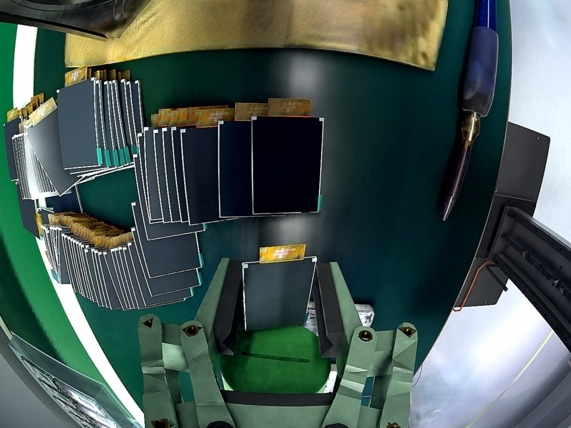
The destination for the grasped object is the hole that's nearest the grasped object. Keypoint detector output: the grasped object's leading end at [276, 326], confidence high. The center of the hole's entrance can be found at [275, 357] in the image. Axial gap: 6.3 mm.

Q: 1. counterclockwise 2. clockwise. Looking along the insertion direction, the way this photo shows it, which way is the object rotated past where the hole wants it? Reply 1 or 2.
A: 1

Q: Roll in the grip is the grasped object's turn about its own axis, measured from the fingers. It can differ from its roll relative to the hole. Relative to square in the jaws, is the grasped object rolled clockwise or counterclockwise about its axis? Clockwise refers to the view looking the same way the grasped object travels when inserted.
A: counterclockwise

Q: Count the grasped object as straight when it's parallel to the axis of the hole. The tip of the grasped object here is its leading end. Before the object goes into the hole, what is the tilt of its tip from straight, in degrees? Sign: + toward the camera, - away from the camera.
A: -7°

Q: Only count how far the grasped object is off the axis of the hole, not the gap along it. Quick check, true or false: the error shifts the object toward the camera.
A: False
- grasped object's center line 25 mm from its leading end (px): [278, 303]
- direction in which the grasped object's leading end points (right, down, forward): [-0.06, 0.87, 0.48]
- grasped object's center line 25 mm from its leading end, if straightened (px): [278, 300]
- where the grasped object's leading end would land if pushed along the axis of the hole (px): [276, 332]
